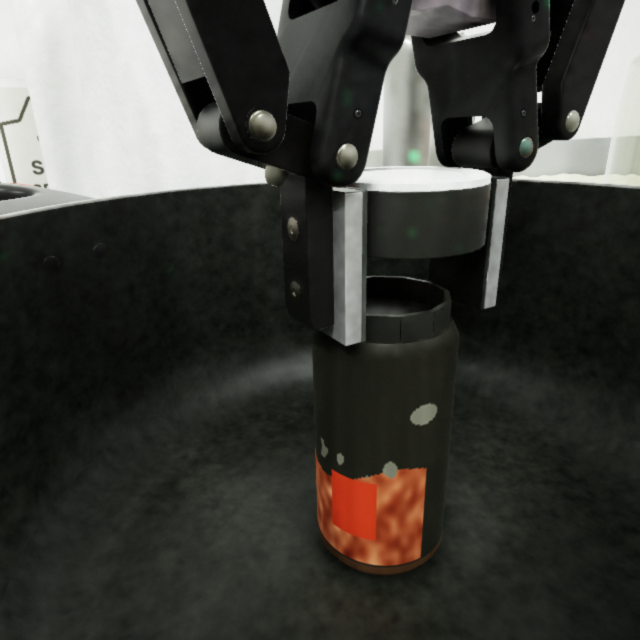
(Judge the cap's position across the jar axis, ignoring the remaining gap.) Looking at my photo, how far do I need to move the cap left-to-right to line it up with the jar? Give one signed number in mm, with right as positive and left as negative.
-4 mm

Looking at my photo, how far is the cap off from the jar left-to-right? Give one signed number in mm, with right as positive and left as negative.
+4 mm

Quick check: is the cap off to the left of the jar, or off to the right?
It's off to the right.
